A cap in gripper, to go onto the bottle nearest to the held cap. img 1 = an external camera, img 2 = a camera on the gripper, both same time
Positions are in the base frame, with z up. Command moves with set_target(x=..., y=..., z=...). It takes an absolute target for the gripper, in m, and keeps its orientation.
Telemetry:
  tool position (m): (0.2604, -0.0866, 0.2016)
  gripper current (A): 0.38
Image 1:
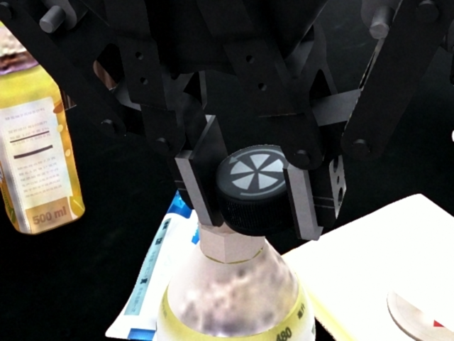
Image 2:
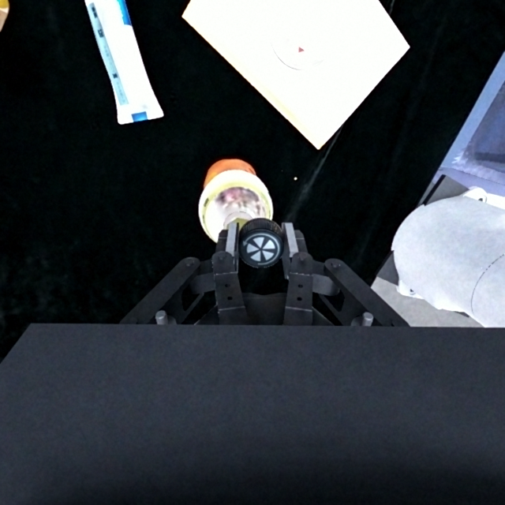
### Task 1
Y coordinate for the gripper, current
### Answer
-0.0866 m
